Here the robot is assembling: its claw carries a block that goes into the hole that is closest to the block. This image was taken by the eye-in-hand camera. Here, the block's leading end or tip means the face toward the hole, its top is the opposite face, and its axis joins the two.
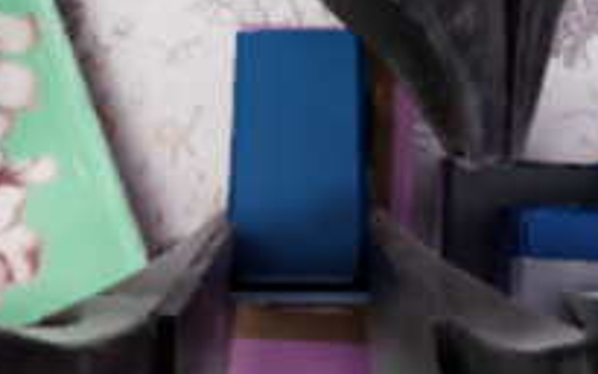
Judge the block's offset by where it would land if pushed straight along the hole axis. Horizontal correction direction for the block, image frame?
right

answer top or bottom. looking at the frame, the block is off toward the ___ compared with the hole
top

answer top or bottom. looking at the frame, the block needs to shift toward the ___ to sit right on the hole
bottom

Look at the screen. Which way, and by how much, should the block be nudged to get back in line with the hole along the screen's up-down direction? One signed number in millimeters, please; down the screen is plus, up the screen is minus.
+1.5 mm

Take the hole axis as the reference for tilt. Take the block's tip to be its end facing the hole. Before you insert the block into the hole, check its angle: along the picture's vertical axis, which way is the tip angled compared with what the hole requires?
Down

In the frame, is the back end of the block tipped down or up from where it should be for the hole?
up

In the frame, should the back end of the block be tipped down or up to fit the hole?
down

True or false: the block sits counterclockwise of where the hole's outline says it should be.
True.

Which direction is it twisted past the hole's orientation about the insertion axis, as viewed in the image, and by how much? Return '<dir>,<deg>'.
counterclockwise,2
